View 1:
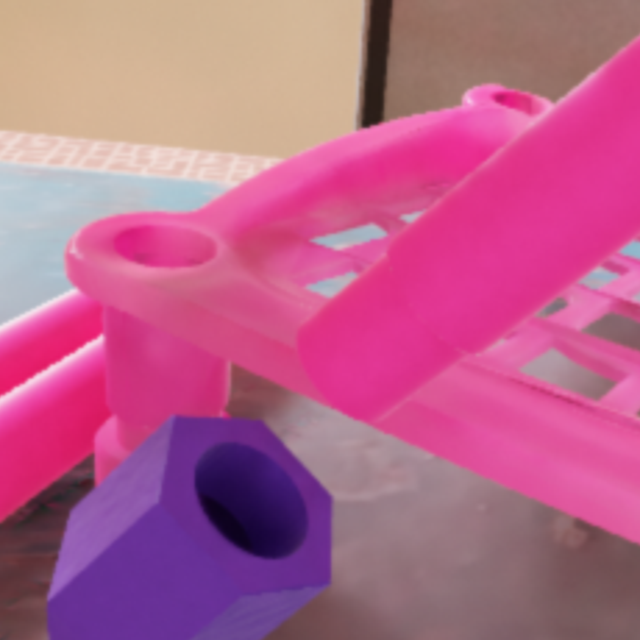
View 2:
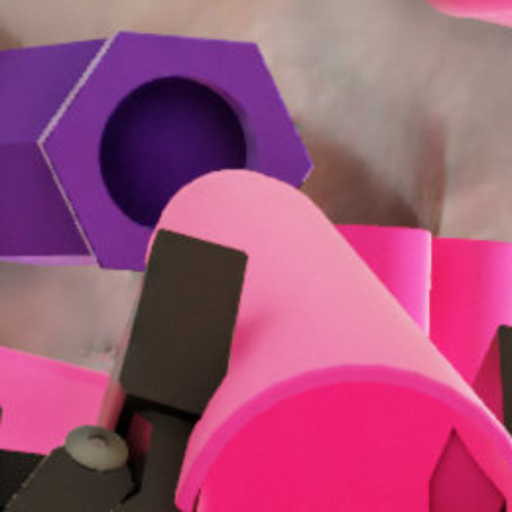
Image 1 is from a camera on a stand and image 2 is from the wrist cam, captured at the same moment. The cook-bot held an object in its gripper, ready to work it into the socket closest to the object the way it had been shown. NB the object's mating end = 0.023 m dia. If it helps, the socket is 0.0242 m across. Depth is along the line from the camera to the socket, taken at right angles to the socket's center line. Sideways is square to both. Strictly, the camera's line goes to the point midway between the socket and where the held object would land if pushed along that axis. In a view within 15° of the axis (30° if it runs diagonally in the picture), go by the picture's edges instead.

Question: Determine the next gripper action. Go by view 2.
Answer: Tilt the object's rear end 4 degrees to the right and 4 degrees toward the top of the picture, pivoting on its leading end. Shift the object 6 mm to the left and 13 mm toward the top of the picture. Then guide it straight in.
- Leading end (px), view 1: [340, 372]
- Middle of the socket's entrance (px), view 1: [253, 499]
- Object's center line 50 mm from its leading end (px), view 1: [551, 207]
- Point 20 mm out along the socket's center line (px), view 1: [325, 436]
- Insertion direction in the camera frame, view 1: [-0.72, 0.60, 0.34]
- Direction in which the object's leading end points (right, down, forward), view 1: [-0.77, 0.57, 0.28]
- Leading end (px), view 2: [233, 249]
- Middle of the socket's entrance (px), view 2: [179, 155]
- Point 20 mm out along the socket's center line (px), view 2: [191, 158]
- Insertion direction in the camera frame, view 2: [-0.11, -0.04, 0.99]
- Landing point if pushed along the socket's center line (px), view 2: [216, 239]
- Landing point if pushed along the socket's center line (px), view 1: [260, 444]
